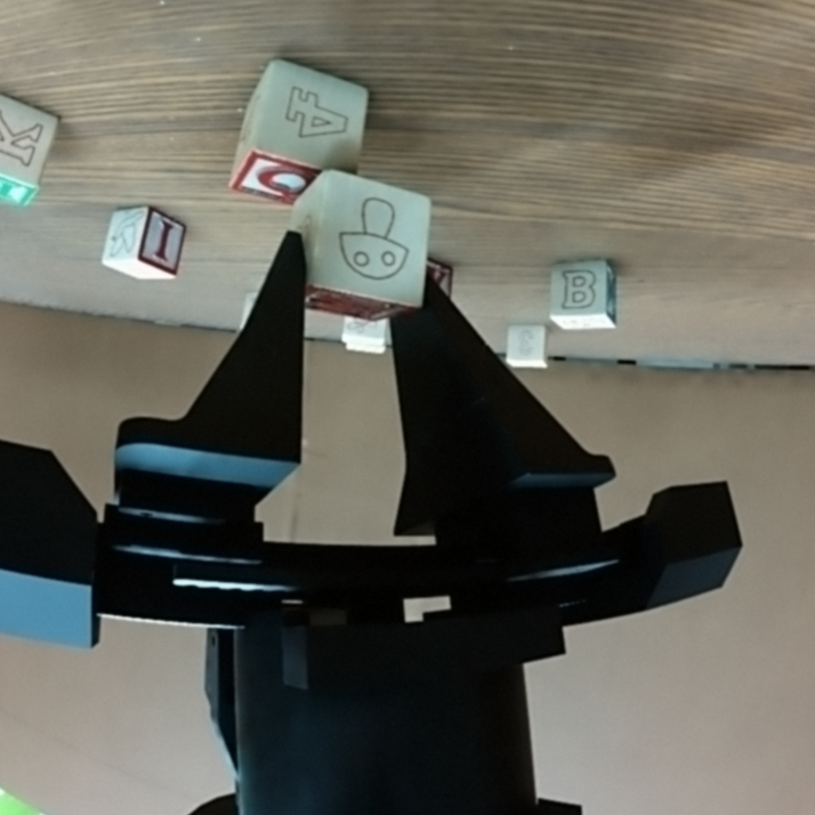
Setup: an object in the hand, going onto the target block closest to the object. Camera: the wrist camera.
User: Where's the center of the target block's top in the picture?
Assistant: (288, 184)

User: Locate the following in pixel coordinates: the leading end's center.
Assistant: (359, 199)

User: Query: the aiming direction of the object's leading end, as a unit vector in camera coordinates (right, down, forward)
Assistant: [0.11, -0.96, 0.26]

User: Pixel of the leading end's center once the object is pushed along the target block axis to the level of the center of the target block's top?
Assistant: (361, 189)

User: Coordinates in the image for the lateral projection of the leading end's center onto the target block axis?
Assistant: (287, 195)

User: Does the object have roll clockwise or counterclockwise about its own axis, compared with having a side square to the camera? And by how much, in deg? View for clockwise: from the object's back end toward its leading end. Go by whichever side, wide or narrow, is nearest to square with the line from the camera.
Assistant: clockwise, 20 degrees

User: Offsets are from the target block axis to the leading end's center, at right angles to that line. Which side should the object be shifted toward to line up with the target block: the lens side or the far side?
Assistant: the far side

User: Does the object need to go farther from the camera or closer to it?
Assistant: Farther from the camera, by 5 mm.

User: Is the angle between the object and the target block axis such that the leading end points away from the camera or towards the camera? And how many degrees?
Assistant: towards, 1 degree

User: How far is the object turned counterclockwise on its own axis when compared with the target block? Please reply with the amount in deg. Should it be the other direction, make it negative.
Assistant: 1

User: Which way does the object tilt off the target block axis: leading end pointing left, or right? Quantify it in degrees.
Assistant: 0 degrees

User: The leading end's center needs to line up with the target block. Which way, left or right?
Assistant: left

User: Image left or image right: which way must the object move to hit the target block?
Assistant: Image left
